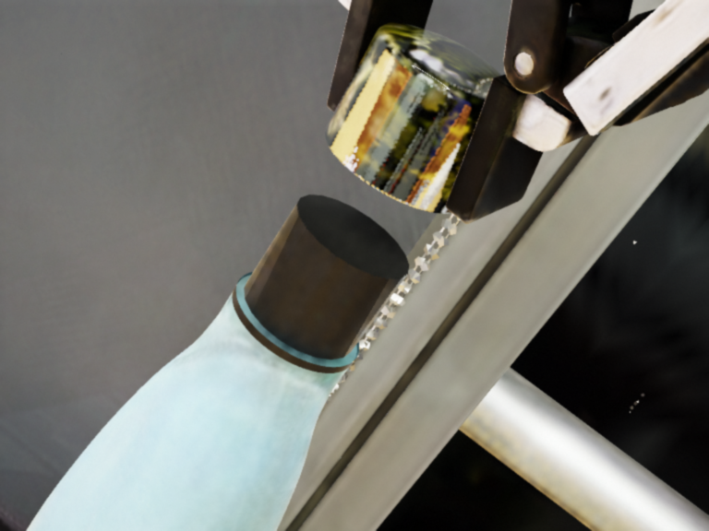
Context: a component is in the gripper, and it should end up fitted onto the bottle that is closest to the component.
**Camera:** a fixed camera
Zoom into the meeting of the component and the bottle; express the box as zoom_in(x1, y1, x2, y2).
zoom_in(250, 0, 570, 320)
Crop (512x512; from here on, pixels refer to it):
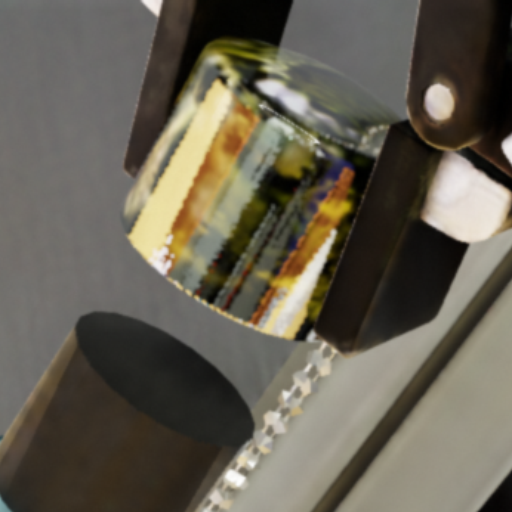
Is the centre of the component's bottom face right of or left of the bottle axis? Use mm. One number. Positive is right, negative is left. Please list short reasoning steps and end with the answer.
Leading end at [231, 268], bottle at [167, 376]
Gap along the axis ≈ 20.9 mm
Pushed straight on, it lands at [162, 372]
Its miss has a component of 6.0 px left
Scale that way ≈ 6.26 px/mm
Offset = 6.0 / 6.26 = 1.0 mm
Answer: -1.0
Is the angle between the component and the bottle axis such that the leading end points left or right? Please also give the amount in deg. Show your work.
Leading end at [231, 268]
30 mm back along its center line: [330, 100]
If it were straight, that would be at [340, 104]
The difference has a component of 11.0 px left
At about 6.87 px/mm, that's 11.0 / 6.87 = 1.6 mm
Its top leans asin(1.6 / 30) = 3° that way, so its leading end points right
Answer: right, 3°
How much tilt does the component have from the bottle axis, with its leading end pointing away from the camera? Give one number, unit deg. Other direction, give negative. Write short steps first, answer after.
Leading end at [231, 268]
30 mm back along its center line: [330, 100]
If it were straight, that would be at [340, 104]
The difference has a component of 1.7 px toward the camera
At about 1.29 px/mm, that's 1.7 / 1.29 = 1.3 mm
Its top leans asin(1.3 / 30) = 2° that way, so its leading end points away from the camera
Answer: 2
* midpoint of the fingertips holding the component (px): [267, 251]
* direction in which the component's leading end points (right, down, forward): [-0.46, 0.77, 0.45]
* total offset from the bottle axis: 1.0 mm
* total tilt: 4°
